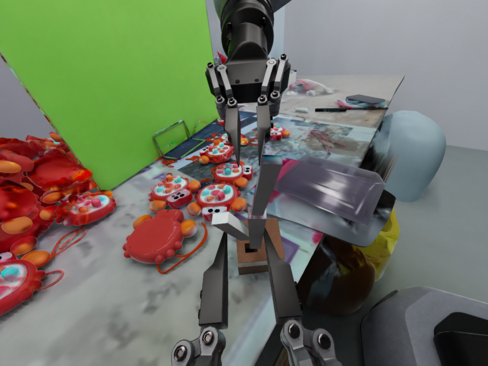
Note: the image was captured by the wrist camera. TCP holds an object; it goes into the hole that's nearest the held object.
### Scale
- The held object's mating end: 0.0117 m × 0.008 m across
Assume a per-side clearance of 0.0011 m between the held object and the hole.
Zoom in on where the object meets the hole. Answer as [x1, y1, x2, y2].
[190, 210, 290, 310]
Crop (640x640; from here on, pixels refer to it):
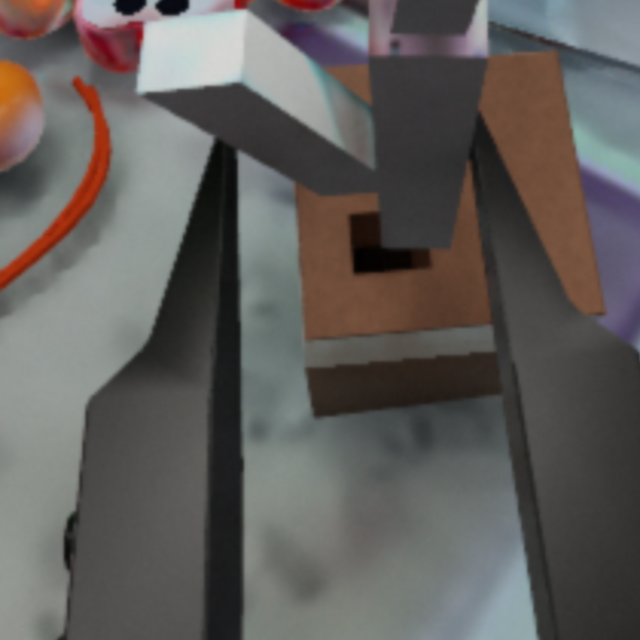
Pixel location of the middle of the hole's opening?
(389, 240)
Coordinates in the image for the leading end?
(415, 223)
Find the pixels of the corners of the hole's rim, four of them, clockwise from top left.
(348, 213), (425, 207), (432, 267), (353, 274)
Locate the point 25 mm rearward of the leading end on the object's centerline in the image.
(421, 186)
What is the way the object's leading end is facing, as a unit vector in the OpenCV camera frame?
[0.02, 0.51, 0.86]
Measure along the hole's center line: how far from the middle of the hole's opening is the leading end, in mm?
Can't tell exactly when looking along the axis: about 5 to 28 mm. A side view would settle it.
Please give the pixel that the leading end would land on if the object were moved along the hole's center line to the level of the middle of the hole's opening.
(406, 244)
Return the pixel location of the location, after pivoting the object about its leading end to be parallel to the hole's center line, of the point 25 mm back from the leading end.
(430, 187)
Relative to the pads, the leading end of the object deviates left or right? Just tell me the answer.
Left
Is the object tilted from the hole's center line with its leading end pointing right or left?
Right
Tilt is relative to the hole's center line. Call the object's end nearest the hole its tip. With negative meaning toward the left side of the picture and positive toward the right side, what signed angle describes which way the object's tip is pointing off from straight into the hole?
+3°
